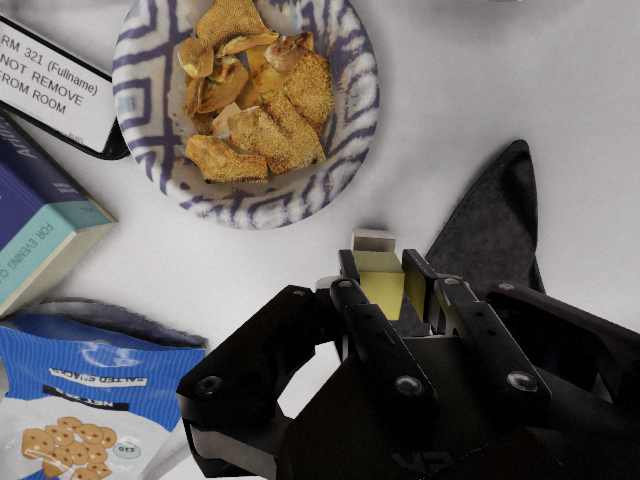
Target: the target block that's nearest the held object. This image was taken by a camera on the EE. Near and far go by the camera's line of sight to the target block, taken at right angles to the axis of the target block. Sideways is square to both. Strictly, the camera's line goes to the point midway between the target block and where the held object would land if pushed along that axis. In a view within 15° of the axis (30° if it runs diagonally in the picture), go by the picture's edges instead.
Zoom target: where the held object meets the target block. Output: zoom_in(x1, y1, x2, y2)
zoom_in(310, 210, 420, 320)
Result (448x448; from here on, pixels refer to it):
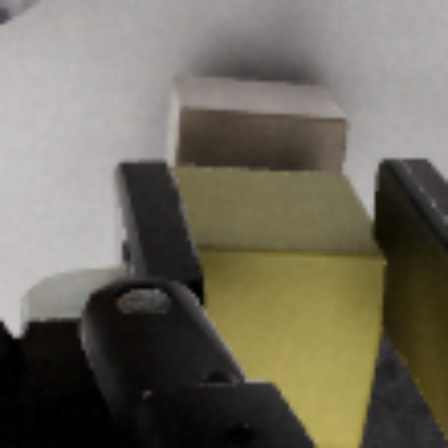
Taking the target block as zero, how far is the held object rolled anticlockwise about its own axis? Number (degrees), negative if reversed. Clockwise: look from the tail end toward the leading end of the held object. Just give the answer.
0
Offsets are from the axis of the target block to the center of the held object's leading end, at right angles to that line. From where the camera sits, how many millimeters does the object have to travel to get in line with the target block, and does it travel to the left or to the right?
7.8 mm, to the right
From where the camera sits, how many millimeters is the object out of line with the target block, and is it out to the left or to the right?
7.8 mm, to the left
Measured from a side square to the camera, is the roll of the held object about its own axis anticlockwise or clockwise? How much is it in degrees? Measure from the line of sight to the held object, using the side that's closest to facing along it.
clockwise, 26 degrees
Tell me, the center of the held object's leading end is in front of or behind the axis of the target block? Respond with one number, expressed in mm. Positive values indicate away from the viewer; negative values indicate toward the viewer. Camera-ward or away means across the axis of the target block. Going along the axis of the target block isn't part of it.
5.8
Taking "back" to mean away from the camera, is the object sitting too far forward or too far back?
too far back
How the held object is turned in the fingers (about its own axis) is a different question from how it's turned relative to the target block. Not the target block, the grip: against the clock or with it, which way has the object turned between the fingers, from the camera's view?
with
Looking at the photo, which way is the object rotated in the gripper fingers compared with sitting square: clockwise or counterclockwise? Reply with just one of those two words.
clockwise
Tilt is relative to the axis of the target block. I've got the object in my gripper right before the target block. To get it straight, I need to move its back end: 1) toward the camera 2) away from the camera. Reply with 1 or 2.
1
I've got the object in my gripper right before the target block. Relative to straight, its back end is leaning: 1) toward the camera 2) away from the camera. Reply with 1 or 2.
2
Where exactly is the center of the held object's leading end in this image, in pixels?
x=237, y=257
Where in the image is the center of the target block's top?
x=257, y=180
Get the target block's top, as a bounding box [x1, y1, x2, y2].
[165, 105, 351, 252]
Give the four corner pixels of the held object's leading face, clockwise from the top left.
x=148, y=162, x=348, y=172, x=320, y=347, x=130, y=338
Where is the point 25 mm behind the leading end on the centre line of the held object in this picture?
x=269, y=339
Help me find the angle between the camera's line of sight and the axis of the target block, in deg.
17 degrees
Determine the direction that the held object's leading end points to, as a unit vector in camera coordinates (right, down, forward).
[-0.03, -0.34, 0.94]
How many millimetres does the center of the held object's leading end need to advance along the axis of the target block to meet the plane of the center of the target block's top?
12.9 mm
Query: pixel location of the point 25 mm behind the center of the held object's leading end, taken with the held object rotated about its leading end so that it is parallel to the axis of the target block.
x=260, y=316
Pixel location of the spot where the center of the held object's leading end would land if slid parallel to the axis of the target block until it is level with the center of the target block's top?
x=227, y=231
